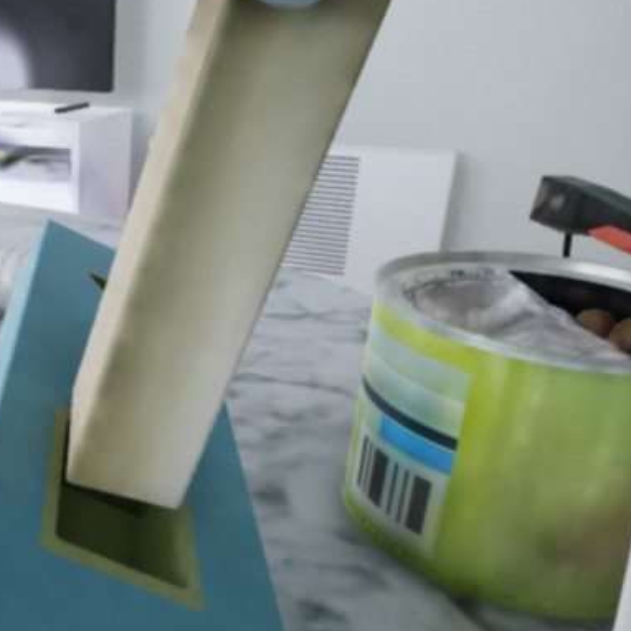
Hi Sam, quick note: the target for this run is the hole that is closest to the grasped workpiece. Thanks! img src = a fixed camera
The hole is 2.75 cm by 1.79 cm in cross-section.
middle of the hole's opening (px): [121, 495]
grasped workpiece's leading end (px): [120, 445]
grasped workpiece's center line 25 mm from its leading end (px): [177, 289]
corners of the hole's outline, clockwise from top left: [67, 417], [173, 463], [189, 591], [54, 536]
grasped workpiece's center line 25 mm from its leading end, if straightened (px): [207, 300]
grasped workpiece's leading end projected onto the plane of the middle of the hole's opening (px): [114, 456]
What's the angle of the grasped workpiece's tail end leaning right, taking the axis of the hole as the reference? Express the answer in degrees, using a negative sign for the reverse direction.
-9
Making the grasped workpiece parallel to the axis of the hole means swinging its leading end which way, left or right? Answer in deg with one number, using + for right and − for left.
-9
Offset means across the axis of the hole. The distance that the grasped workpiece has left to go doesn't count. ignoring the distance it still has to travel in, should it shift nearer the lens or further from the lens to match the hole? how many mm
nearer the lens, 8 mm
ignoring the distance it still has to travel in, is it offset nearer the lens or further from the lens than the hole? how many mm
further from the lens, 8 mm
